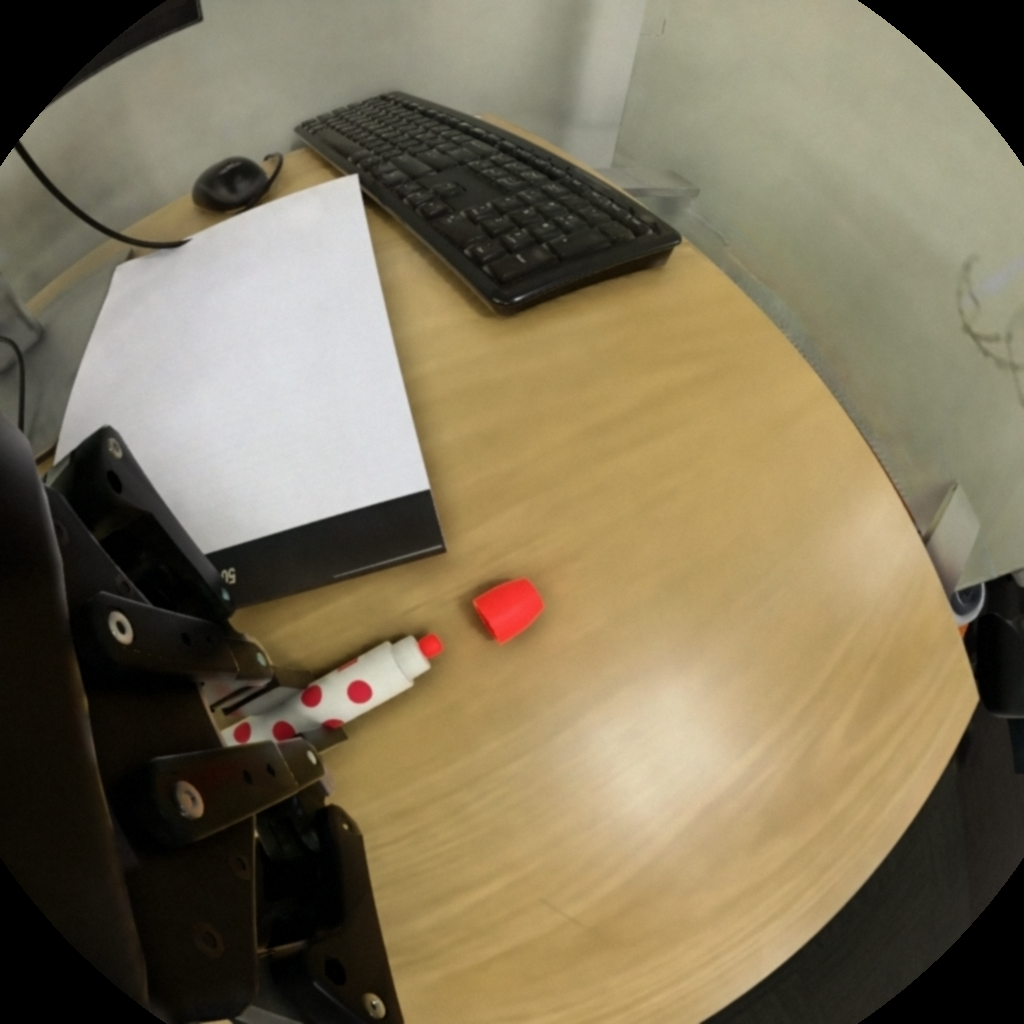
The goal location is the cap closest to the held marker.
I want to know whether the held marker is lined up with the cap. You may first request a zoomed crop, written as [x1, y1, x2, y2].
[310, 550, 520, 760]
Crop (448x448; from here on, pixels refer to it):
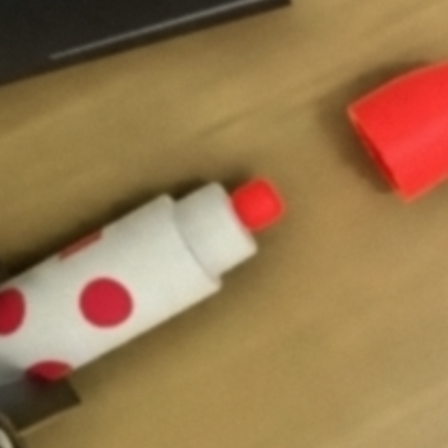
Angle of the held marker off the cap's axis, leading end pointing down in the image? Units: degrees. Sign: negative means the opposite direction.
0
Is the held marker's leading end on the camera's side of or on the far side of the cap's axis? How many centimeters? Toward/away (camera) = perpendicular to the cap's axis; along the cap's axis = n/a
Unclear from this view: somewhere between 1.0 cm to the camera's side and 0.6 cm to the far side. I'd look again from closer, or from another side.
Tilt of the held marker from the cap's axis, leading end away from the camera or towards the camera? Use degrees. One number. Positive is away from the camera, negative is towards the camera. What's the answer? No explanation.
0
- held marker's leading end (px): [276, 193]
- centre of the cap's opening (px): [376, 154]
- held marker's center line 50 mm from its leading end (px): [10, 341]
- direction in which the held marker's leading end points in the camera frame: [0.84, -0.48, 0.27]
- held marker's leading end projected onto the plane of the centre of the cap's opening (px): [366, 139]
